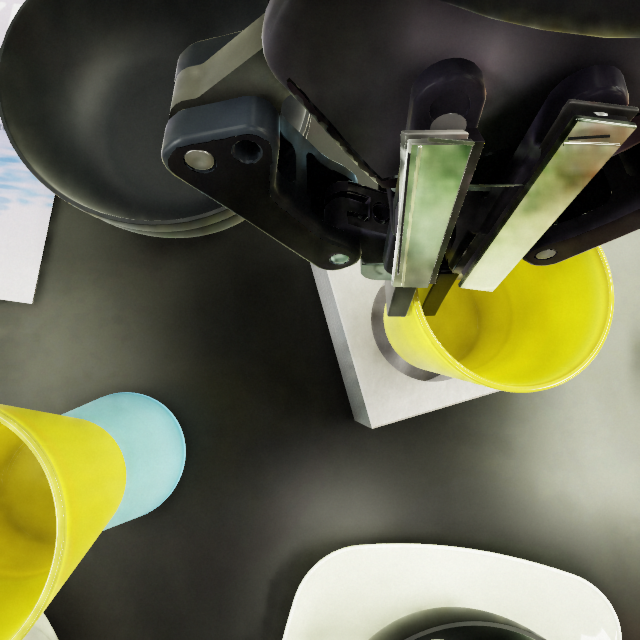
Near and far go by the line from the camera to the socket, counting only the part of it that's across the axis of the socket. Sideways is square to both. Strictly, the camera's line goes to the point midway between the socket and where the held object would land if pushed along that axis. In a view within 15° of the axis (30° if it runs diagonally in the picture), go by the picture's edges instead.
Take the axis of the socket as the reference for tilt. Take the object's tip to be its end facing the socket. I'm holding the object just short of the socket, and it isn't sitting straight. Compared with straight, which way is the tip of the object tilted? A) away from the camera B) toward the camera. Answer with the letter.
B
